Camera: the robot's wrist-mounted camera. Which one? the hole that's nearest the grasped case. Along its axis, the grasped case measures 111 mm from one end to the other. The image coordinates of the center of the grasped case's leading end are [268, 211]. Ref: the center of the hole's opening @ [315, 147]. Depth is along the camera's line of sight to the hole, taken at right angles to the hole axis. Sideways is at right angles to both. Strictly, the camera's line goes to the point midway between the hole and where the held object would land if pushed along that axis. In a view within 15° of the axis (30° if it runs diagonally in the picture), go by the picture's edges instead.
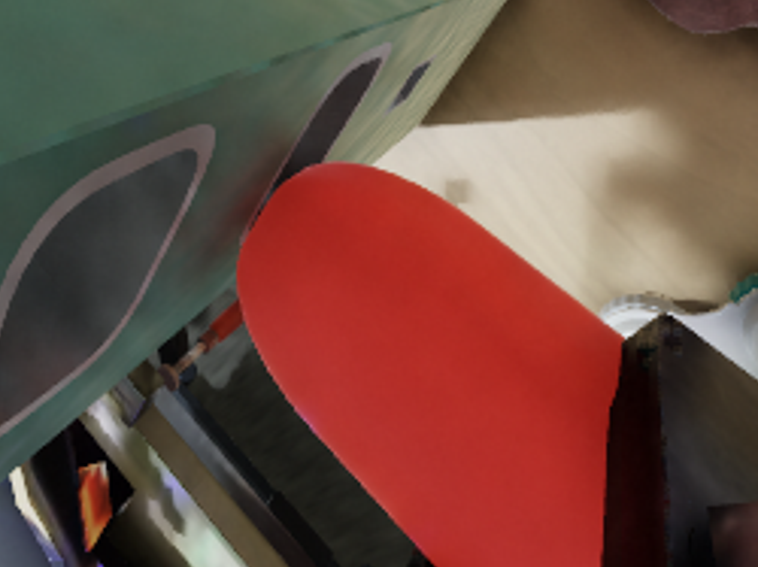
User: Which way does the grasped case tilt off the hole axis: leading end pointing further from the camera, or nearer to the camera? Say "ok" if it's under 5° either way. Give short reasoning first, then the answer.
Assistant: If it were straight, the grasped case would be seen about 78° from end-on
It's seen about 79° from end-on
Its tail end leans 79 - 78 = 1° further from the camera, so its leading end points nearer to the camera
Answer: ok
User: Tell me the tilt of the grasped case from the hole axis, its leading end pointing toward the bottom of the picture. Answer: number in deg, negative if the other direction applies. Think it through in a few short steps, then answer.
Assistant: Leading end at [268, 211]
50 mm back along its center line: [552, 477]
If it were straight, that would be at [550, 484]
The difference has a component of 6.0 px toward the top of the picture
At about 8.4 px/mm, that's 6.0 / 8.4 = 0.7 mm
Its tail end leans asin(0.7 / 50) = 1° that way, so its leading end points toward the bottom of the picture
Answer: 1
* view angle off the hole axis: 77°
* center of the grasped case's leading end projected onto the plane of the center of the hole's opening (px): [256, 200]
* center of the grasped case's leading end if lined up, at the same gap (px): [325, 157]
